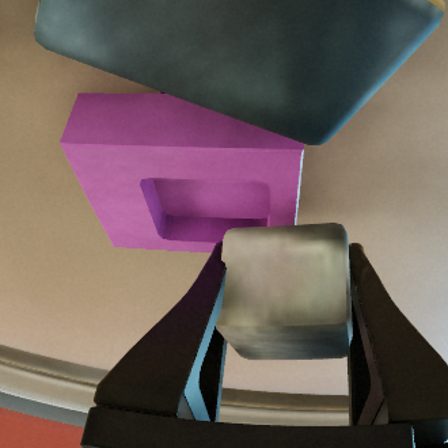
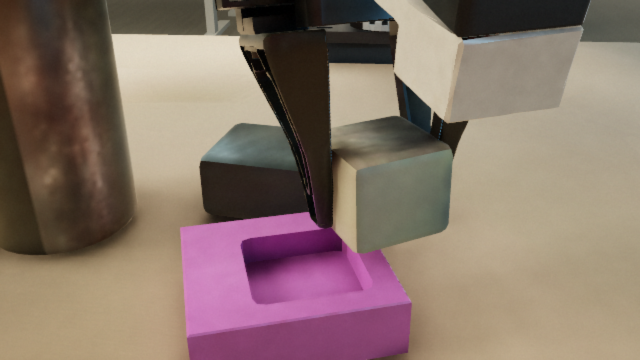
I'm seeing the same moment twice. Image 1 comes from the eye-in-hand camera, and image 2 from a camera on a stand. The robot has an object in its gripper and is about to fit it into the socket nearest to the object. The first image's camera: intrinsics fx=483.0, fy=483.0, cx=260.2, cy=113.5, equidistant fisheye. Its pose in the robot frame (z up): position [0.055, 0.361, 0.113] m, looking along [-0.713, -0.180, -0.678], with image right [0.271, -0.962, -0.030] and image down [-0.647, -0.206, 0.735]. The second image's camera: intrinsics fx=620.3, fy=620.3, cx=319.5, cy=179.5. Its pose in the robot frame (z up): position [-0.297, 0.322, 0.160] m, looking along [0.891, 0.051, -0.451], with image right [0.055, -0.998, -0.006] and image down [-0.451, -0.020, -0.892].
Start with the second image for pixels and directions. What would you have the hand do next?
Roll the object 10.4° clockwise, as seen from its back end. Move the object 28.9 mm left and 8.2 mm to the near side. Then push it straight in.
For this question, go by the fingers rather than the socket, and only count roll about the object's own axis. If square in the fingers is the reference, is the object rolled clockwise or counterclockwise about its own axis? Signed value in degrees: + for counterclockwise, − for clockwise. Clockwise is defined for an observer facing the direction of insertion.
+8.4
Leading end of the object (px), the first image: (291, 250)
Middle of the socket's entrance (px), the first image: (208, 214)
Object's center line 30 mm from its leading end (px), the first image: (288, 331)
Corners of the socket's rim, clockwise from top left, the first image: (137, 177), (270, 181), (269, 244), (160, 239)
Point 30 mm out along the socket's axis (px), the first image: (201, 290)
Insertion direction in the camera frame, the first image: [0.03, -0.73, 0.68]
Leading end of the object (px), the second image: (378, 221)
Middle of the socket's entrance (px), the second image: (303, 262)
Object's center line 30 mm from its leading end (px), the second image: (379, 150)
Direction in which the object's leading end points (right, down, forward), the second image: [0.03, 0.90, 0.44]
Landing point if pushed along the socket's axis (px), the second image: (377, 251)
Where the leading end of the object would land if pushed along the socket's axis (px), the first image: (291, 216)
